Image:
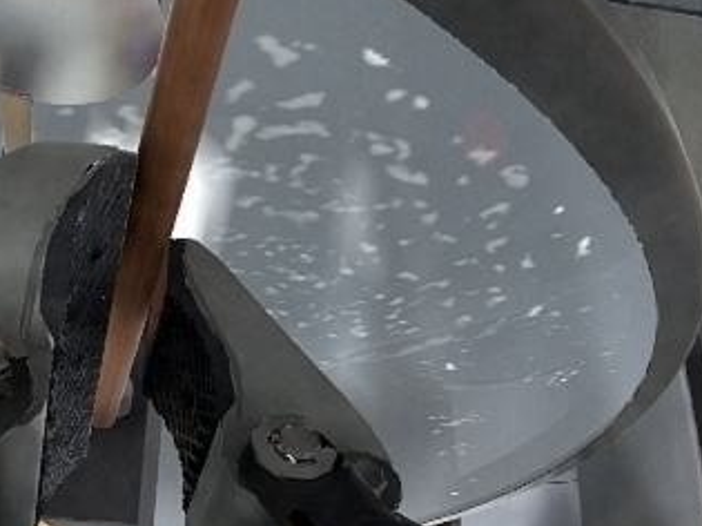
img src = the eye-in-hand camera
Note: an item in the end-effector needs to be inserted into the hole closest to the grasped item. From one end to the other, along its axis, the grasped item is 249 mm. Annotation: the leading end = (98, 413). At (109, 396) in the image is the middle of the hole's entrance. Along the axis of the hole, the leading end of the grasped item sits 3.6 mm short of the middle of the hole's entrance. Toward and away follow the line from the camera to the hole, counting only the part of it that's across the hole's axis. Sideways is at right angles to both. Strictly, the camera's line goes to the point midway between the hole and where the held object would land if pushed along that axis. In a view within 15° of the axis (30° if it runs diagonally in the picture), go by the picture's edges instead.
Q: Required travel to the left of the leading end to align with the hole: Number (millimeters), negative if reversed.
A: -4.2
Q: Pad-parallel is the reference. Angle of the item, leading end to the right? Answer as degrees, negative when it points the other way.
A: 0
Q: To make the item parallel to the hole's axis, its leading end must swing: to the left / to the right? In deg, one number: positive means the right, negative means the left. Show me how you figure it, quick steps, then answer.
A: Leading end at (98, 413)
50 mm back along its center line: (125, 309)
If it were straight, that would be at (40, 324)
The difference has a component of 80.7 px to the right
At about 5.98 px/mm, that's 80.7 / 5.98 = 13.5 mm
Its back end leans asin(13.5 / 50) = 16° that way, so its leading end points to the left
Final answer: 16
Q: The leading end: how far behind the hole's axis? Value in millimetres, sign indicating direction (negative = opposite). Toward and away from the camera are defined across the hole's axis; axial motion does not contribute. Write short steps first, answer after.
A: Leading end at (98, 413), hole at (109, 396)
Gap along the axis ≈ 3.6 mm
Pushed straight in, it lands at (101, 418)
Its miss has a component of 15.2 px toward the viewer
Scale that way ≈ 4.15 px/mm
Offset = 15.2 / 4.15 = 3.7 mm
Final answer: -3.7
